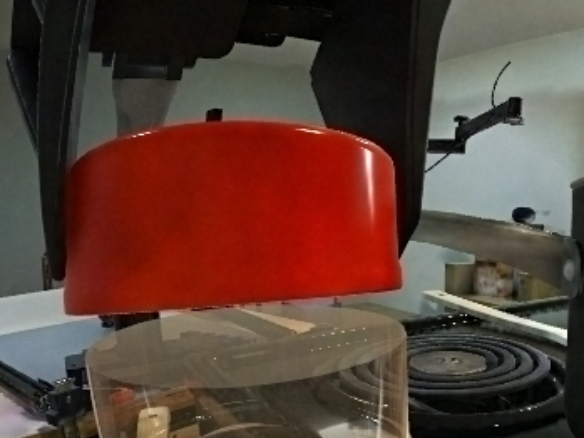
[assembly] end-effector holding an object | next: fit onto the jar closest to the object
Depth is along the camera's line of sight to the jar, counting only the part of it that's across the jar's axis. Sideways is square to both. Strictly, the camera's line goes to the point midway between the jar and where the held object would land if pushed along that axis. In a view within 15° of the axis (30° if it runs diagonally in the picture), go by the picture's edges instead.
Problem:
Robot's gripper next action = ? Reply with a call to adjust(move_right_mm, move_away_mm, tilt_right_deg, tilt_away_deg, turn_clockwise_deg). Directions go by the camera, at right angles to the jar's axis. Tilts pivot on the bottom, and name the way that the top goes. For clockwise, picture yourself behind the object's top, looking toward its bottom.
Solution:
adjust(1.4, -6.5, 1, -8, 0)
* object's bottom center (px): [234, 300]
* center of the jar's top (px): [244, 332]
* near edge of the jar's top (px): [250, 384]
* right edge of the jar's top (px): [399, 321]
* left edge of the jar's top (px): [88, 342]
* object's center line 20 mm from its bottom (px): [230, 179]
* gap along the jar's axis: 4.0 mm
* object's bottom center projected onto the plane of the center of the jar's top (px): [235, 324]
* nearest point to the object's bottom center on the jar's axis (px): [242, 306]
